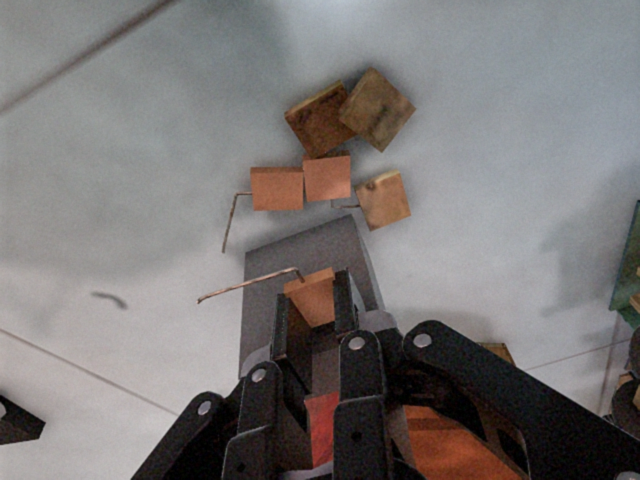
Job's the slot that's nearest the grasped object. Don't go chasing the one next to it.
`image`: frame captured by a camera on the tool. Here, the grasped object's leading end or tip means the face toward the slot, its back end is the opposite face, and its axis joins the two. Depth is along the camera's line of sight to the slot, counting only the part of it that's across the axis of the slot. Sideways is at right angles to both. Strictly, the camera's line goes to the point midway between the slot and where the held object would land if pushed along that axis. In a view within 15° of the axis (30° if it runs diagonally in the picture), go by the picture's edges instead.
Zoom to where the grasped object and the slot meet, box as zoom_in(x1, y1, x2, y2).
zoom_in(290, 260, 400, 370)
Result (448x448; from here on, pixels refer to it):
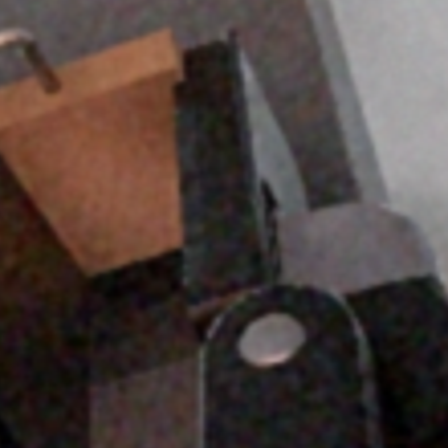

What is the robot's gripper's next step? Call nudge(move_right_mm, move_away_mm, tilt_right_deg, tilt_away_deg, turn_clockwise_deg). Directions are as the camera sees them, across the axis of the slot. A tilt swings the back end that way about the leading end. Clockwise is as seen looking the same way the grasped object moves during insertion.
nudge(-0.4, -1.8, 0, -5, -1)

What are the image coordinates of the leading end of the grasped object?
(166, 230)

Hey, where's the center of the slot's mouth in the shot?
(181, 260)

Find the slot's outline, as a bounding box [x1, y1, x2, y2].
[72, 191, 297, 329]

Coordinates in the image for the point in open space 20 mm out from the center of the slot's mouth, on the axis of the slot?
(114, 156)

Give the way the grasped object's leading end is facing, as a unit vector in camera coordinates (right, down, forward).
[0.38, 0.71, 0.59]

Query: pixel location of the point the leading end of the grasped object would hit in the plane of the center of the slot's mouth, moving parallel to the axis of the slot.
(176, 246)
